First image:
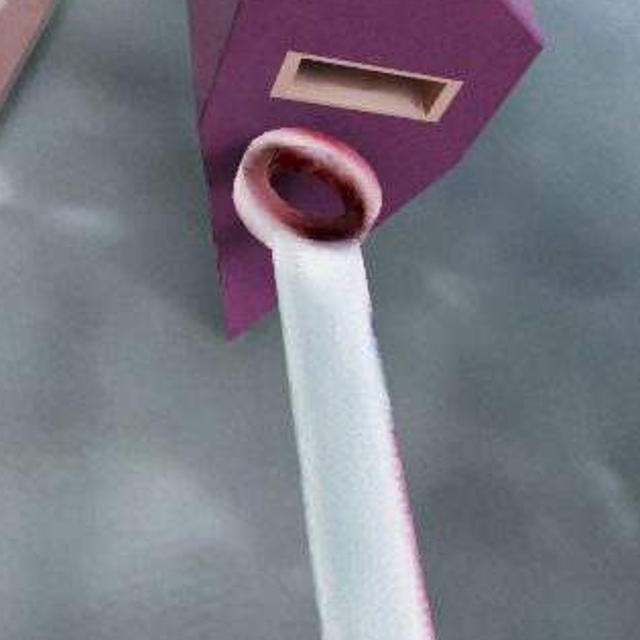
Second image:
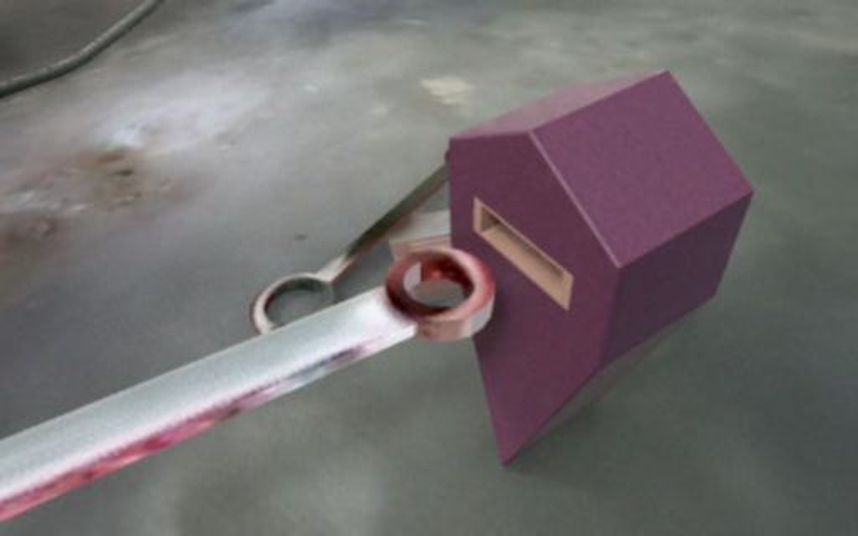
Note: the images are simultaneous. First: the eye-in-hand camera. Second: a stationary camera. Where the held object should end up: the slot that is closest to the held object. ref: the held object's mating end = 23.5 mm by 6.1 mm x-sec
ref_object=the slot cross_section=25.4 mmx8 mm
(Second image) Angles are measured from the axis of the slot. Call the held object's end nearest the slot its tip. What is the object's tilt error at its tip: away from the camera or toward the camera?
The tip is off by 3° away from the camera.
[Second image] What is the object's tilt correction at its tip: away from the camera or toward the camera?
The tip needs 3° toward the camera.
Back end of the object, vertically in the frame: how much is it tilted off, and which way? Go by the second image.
4°, up
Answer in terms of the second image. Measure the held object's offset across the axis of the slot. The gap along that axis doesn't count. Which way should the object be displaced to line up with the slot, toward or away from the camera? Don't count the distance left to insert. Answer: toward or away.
toward
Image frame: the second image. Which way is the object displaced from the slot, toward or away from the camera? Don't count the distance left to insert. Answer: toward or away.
away
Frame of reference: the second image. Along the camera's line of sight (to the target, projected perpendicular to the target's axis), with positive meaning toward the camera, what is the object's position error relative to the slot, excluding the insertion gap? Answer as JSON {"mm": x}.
{"mm": -14.0}
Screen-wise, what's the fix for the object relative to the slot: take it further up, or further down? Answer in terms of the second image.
Take it further up on the screen.
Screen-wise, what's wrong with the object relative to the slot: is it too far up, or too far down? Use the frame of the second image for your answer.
It's too far down on the screen.
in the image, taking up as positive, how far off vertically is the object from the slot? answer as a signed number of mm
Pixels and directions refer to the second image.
-0.6 mm
